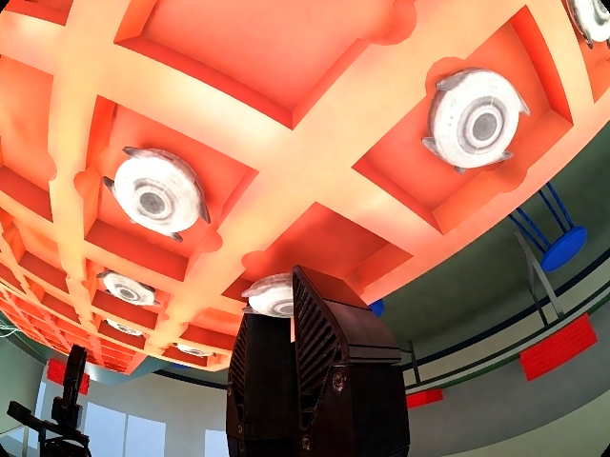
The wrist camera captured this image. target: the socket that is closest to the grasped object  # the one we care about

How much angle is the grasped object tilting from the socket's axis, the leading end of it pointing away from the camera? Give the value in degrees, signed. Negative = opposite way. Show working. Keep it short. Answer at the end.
If it were straight, the grasped object would be seen about 60° from end-on
It's seen about 66° from end-on
Its back end leans 66 - 60 = 6° away from the camera, so its leading end points toward the camera
Final answer: -6
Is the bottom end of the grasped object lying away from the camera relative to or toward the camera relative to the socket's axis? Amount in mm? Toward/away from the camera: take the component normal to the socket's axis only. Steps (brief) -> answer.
Leading end at (291, 289), socket at (310, 278)
Gap along the axis ≈ 3.9 mm
Pushed straight in, it lands at (291, 283)
Its miss has a component of 3.6 px away from the camera
Scale that way ≈ 1.05 px/mm
Offset = 3.6 / 1.05 = 3.4 mm
Final answer: 3.4 mm away
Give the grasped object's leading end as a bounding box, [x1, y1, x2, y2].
[249, 270, 333, 304]
